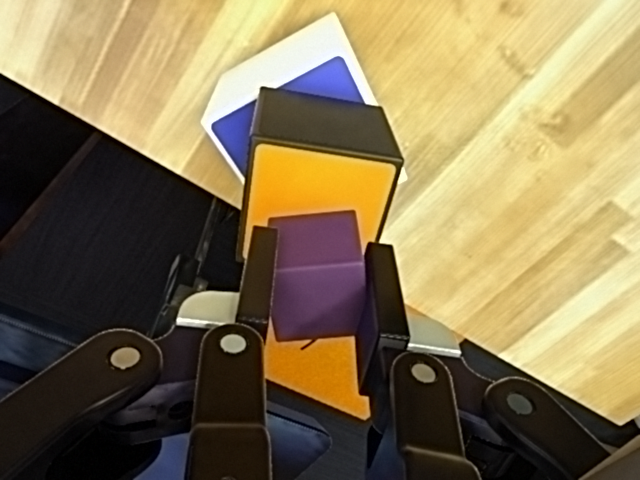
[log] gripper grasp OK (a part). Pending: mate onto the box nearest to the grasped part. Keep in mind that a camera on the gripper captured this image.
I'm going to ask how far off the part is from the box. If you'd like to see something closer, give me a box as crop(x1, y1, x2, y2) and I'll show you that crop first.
crop(170, 0, 510, 340)
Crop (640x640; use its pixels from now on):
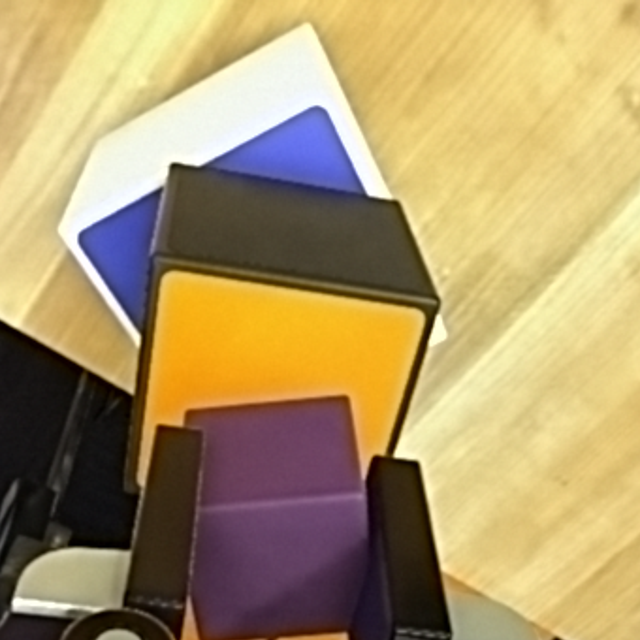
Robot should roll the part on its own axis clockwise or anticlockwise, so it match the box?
clockwise
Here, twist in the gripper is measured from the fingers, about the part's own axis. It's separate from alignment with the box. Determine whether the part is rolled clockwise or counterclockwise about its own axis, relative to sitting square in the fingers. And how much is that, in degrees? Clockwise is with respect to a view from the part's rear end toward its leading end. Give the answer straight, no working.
16° counterclockwise
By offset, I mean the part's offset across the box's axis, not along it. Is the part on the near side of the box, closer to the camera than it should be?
Yes
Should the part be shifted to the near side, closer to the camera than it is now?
No
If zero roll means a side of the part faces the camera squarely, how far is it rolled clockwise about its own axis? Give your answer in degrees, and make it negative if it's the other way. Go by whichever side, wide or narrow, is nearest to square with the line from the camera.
-5
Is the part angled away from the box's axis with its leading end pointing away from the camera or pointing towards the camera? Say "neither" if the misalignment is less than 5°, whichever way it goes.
neither
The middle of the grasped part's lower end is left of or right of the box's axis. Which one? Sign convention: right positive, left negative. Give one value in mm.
-0.4
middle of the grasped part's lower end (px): (274,466)
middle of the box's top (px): (273,404)
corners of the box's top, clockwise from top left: (150,254), (444,301), (374,526), (122,495)
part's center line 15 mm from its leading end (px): (276,527)
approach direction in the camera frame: [-0.04, -0.57, 0.82]
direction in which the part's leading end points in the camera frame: [-0.02, -0.57, 0.82]
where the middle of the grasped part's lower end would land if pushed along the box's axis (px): (269,356)
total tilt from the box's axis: 1°
